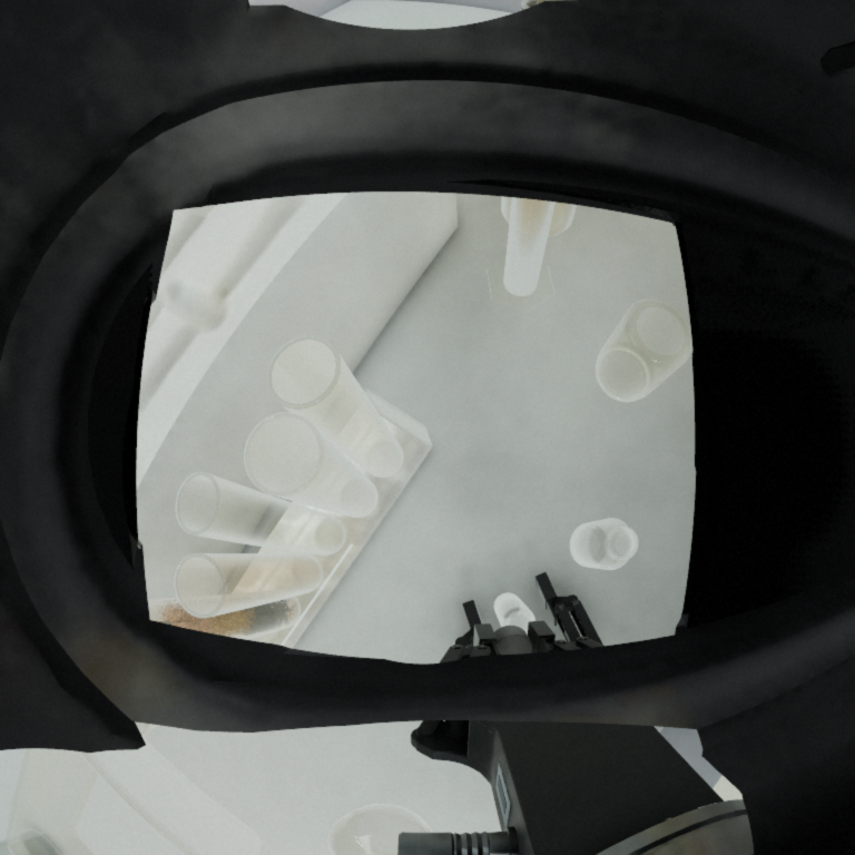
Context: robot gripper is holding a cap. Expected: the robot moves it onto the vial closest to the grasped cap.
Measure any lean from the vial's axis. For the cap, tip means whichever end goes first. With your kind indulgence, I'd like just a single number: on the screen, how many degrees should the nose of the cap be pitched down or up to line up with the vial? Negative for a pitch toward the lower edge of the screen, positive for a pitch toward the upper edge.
-12.6°
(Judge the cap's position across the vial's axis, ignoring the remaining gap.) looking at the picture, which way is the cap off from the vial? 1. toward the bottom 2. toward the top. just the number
1
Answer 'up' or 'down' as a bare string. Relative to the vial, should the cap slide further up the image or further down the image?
up
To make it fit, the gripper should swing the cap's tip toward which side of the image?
Right
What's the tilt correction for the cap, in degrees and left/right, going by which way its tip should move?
5.8° right
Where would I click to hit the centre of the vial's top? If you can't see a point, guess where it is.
[521, 626]
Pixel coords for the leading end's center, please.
[507, 642]
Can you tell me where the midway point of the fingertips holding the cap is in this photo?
[508, 639]
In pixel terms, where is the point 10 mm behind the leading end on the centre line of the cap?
[511, 651]
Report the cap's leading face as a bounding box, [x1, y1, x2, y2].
[487, 624, 527, 660]
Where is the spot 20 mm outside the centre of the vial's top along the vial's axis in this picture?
[525, 634]
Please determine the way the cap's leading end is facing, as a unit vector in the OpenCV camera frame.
[-0.01, 0.05, 1.00]
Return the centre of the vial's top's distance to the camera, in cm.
24.6 cm
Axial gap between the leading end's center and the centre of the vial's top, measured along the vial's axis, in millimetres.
Can't tell exactly from nearly end-on: about 21 to 47 mm. A look from the side would settle it.
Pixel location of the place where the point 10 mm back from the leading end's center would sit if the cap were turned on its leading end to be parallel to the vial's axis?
[509, 647]
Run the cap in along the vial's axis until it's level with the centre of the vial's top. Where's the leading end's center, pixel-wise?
[503, 631]
